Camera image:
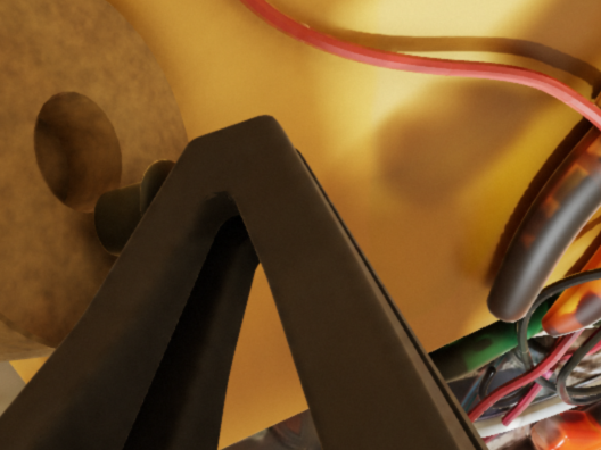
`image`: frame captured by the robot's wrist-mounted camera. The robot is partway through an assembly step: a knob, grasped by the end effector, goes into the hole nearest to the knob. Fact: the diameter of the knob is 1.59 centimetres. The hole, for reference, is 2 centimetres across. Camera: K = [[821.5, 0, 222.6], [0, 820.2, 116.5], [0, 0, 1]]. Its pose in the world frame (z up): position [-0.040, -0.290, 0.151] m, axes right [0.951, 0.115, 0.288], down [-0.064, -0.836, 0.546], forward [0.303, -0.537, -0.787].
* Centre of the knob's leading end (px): (112, 223)
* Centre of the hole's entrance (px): (80, 151)
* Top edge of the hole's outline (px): (65, 91)
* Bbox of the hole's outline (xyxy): [33, 91, 122, 212]
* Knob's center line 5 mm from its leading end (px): (138, 218)
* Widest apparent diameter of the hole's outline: 125 px
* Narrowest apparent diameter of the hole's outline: 84 px
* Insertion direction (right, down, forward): [-0.82, 0.24, 0.52]
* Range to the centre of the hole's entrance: 13.5 cm
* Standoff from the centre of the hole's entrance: 3 mm
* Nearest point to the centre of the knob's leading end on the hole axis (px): (96, 146)
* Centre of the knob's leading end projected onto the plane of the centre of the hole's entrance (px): (96, 227)
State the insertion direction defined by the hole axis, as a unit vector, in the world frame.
[-0.63, -0.58, -0.52]
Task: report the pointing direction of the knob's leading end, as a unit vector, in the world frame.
[-0.71, -0.53, -0.46]
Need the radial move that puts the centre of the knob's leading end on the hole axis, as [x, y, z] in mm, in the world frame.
[-1.5, 9.2, -8.4]
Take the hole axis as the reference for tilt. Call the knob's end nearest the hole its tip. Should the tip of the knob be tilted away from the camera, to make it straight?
Yes
